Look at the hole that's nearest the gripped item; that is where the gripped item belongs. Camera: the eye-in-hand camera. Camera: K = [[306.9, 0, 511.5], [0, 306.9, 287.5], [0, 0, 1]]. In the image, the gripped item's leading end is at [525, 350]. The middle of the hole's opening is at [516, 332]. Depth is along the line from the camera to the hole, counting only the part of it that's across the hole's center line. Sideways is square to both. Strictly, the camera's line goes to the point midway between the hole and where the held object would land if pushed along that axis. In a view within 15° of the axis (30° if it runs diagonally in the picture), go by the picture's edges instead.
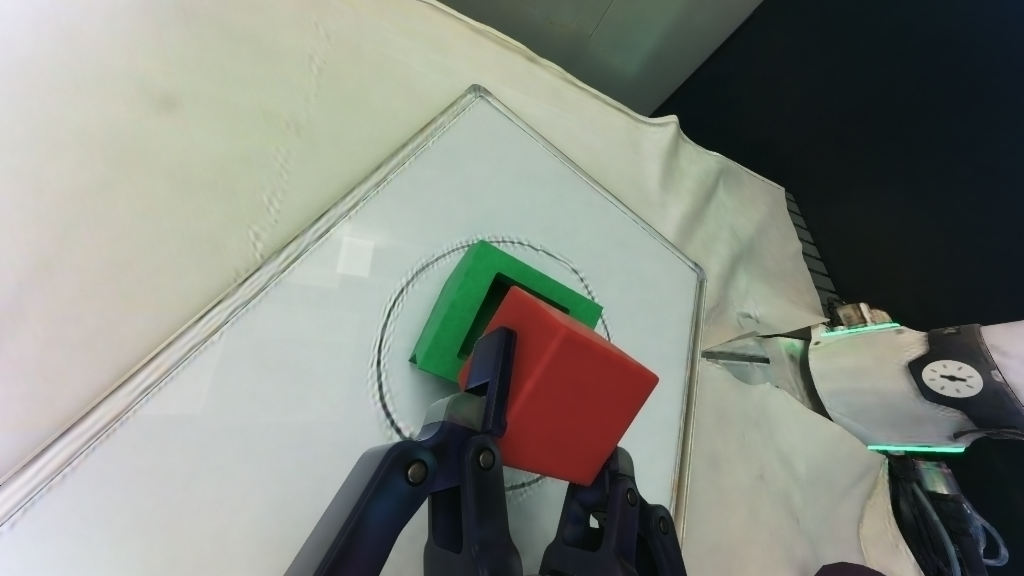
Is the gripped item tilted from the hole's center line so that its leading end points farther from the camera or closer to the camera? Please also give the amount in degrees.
Closer, 8°
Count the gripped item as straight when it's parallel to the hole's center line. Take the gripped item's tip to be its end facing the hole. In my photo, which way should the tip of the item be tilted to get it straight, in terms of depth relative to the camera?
Away from the camera
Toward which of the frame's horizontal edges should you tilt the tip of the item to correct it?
Toward the bottom edge
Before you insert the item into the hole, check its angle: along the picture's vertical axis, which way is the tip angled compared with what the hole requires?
Up
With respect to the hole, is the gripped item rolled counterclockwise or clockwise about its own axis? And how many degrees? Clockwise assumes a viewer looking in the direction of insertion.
Clockwise, 1°
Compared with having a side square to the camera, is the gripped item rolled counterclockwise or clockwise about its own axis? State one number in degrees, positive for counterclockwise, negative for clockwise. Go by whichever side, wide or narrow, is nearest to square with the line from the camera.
+23
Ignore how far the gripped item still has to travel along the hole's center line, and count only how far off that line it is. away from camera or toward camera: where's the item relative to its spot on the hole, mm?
toward camera, 1.7 mm
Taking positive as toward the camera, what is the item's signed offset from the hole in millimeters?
+1.7 mm
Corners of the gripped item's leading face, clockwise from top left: [511, 283], [588, 326], [537, 406], [455, 376]
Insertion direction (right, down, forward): [-0.32, 0.00, 0.95]
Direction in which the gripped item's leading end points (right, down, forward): [-0.32, -0.27, 0.91]
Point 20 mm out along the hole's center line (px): [530, 337]
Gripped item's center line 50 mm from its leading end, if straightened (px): [580, 379]
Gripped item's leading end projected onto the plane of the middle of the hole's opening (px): [509, 341]
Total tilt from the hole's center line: 16°
